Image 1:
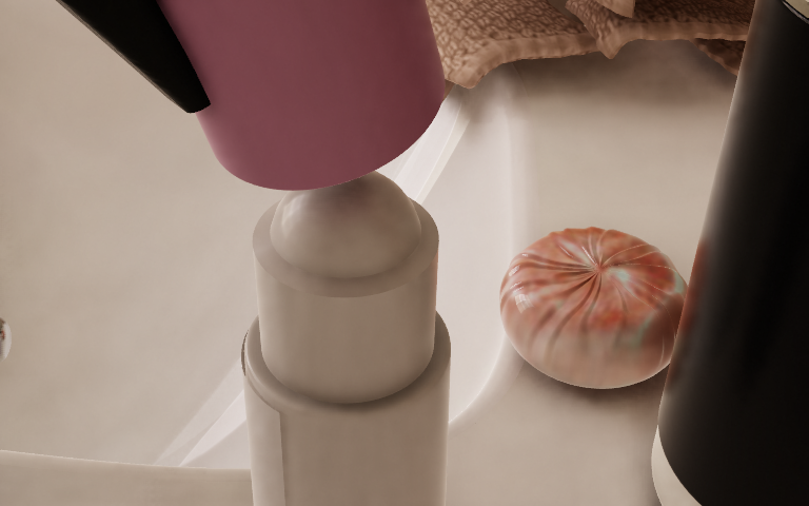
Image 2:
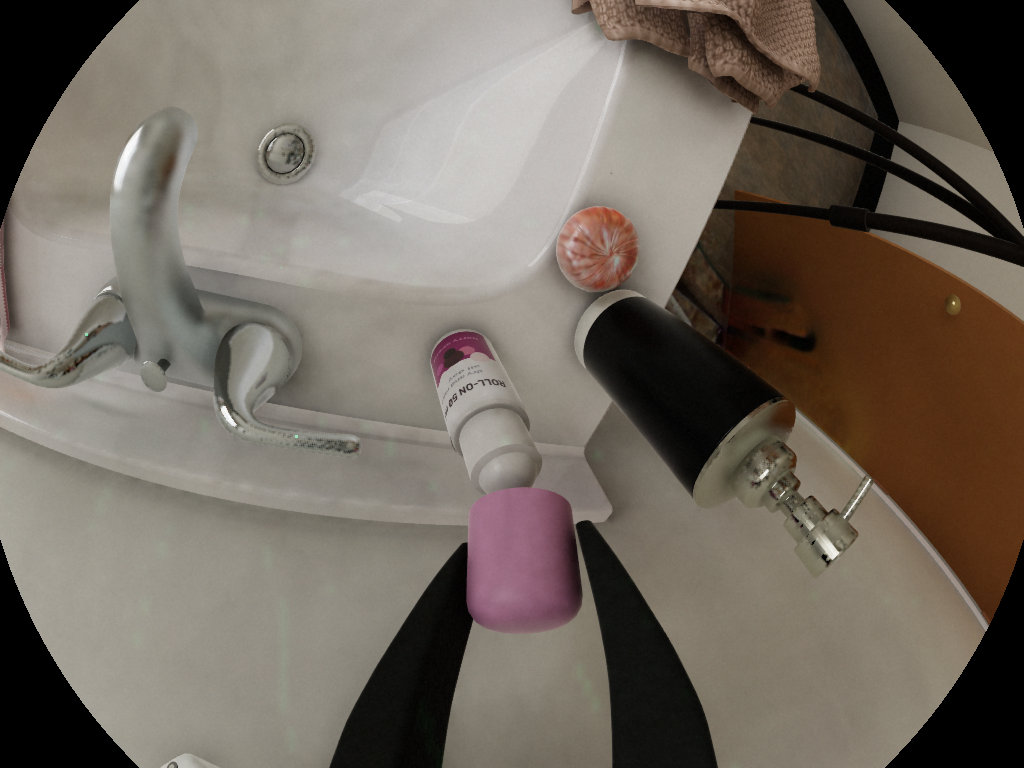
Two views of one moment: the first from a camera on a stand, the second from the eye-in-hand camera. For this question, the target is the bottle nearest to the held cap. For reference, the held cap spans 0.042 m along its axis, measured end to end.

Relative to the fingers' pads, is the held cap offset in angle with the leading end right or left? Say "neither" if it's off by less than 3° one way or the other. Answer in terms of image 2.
neither
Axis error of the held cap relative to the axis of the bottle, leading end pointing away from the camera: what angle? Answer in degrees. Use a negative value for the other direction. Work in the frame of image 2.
-2
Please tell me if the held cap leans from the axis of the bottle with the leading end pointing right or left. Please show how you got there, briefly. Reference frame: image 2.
Leading end at (520, 515)
30 mm back along its center line: (524, 594)
If it were straight, that would be at (550, 586)
The difference has a component of 27.0 px left
At about 3.2 px/mm, that's 27.0 / 3.2 = 8.4 mm
Its back end leans asin(8.4 / 30) = 16° that way, so its leading end points right
=> Right
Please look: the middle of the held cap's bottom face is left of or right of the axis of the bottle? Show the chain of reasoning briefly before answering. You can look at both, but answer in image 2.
Leading end at (520, 515), bottle at (515, 492)
Gap along the axis ≈ 12.5 mm
Pushed straight on, it lands at (510, 489)
Its miss has a component of 4.2 px left
Scale that way ≈ 2.62 px/mm
Offset = 4.2 / 2.62 = 1.6 mm
=> Left
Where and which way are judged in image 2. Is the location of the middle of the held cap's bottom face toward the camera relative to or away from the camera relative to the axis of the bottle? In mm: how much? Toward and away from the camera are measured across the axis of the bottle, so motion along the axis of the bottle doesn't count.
Toward, 2.9 mm
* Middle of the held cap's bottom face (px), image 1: (326, 104)
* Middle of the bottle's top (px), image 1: (345, 179)
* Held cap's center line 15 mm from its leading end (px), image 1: (297, 24)
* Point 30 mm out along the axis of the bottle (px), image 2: (542, 556)
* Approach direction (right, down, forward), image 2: [-0.30, -0.54, 0.79]
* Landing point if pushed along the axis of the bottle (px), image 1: (328, 172)
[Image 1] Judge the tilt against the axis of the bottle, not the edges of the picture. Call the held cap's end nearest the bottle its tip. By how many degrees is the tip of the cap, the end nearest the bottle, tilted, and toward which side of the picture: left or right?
14° to the right
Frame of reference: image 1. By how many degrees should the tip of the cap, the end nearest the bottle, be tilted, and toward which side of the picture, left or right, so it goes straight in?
14° to the left
